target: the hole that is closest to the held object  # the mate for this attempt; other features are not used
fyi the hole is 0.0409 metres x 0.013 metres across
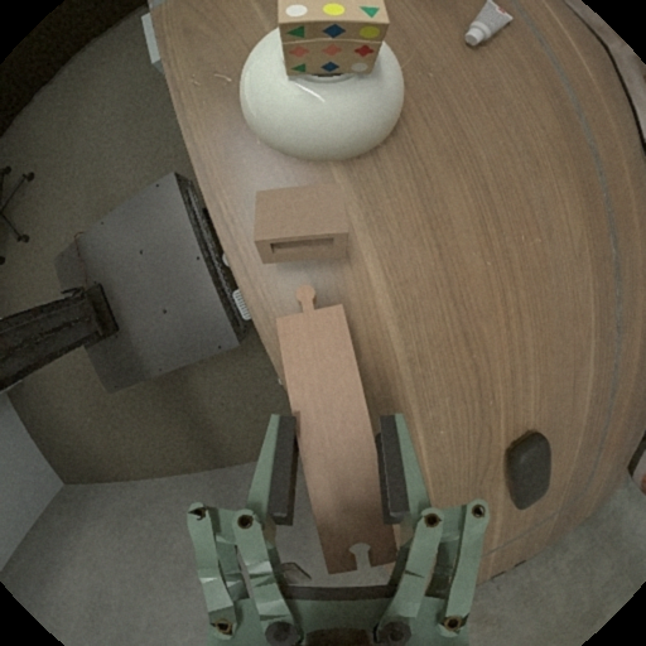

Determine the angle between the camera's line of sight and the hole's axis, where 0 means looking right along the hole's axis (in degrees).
56
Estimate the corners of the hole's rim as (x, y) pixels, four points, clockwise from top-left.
x=269, y=243, x=334, y=237, x=333, y=248, x=273, y=254
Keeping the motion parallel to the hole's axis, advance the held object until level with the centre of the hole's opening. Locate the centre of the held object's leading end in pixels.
x=302, y=245
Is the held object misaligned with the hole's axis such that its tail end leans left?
no
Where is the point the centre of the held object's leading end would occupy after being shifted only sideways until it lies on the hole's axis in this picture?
x=305, y=288
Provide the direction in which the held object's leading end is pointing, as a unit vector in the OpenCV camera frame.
[-0.20, -0.92, 0.33]
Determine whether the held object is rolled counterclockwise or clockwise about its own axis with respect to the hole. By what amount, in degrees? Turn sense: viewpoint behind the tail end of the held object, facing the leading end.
3 degrees counterclockwise
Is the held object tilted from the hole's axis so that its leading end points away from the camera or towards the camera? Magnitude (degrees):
1 degree away
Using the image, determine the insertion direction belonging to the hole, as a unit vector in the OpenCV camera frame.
[-0.08, -0.94, 0.32]
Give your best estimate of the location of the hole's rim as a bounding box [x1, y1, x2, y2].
[269, 237, 334, 254]
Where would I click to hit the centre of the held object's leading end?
x=304, y=288
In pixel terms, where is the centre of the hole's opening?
x=302, y=245
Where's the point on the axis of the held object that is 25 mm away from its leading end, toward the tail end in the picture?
x=312, y=327
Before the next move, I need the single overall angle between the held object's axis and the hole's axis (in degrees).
7
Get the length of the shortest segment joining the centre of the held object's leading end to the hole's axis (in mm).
0
